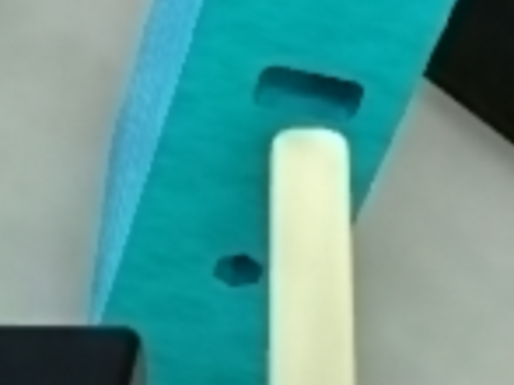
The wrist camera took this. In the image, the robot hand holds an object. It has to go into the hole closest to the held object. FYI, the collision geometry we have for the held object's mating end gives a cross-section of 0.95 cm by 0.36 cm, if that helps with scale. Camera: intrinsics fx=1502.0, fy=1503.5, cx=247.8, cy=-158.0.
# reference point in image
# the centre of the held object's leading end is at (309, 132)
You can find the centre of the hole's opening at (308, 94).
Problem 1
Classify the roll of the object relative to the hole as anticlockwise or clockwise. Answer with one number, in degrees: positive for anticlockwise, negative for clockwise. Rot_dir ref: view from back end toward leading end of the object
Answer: 14
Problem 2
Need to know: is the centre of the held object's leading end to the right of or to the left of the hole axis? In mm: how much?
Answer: right, 0.1 mm
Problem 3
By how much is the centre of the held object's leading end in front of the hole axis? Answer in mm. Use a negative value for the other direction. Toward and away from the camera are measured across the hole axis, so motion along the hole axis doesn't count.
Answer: 0.3
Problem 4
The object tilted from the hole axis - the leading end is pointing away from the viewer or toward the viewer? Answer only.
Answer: toward
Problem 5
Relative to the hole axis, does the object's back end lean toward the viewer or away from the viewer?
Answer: away
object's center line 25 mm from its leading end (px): (312, 338)
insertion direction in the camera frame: [0.02, -0.59, 0.81]
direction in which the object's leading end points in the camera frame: [0.01, -0.80, 0.59]
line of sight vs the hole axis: 45 degrees
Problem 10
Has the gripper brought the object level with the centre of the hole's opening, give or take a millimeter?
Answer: no
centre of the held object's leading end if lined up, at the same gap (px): (308, 134)
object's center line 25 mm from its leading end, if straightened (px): (311, 304)
